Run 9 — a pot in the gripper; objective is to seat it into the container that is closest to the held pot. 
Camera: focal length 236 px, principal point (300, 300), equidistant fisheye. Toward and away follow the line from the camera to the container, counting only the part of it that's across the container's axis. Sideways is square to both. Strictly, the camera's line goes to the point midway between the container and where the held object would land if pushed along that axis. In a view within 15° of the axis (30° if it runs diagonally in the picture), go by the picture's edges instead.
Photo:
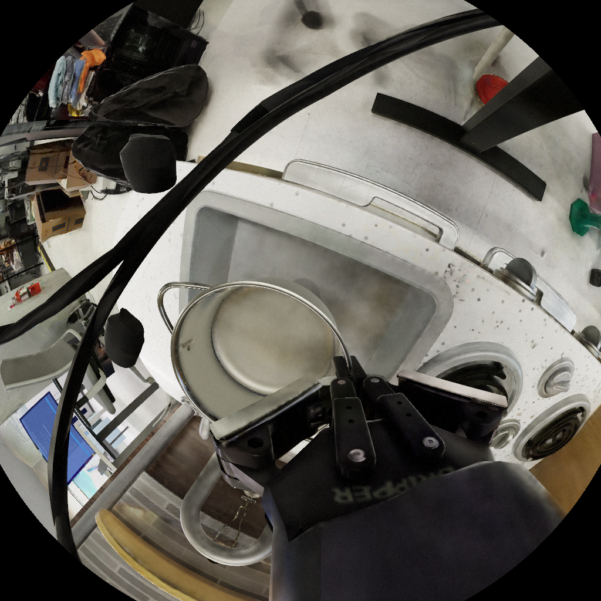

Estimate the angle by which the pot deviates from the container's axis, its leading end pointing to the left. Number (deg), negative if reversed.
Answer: 5
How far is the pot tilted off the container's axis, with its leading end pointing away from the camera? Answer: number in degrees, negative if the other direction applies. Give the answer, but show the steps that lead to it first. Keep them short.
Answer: If it were straight, the pot would be seen about 42° from end-on
It's seen about 27° from end-on
Its tail end leans 42 - 27 = 15° nearer to the camera, so its leading end points further from the camera
Answer: 15
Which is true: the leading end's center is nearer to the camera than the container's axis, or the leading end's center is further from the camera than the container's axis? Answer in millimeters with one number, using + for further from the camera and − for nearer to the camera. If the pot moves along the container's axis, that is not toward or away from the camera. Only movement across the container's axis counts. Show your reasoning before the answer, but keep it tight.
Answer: Leading end at (272, 341), container at (281, 322)
Gap along the axis ≈ 13.8 mm
Pushed straight in, it lands at (278, 333)
Its miss has a component of 10.6 px further from the camera
Scale that way ≈ 0.85 px/mm
Offset = 10.6 / 0.85 = 12.5 mm
Answer: 12.5
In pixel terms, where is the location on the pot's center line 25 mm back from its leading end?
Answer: (265, 353)
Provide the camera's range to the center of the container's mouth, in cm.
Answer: 21.4 cm
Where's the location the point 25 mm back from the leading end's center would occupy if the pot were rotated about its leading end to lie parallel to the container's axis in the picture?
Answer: (259, 357)
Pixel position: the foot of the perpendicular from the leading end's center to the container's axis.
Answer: (275, 330)
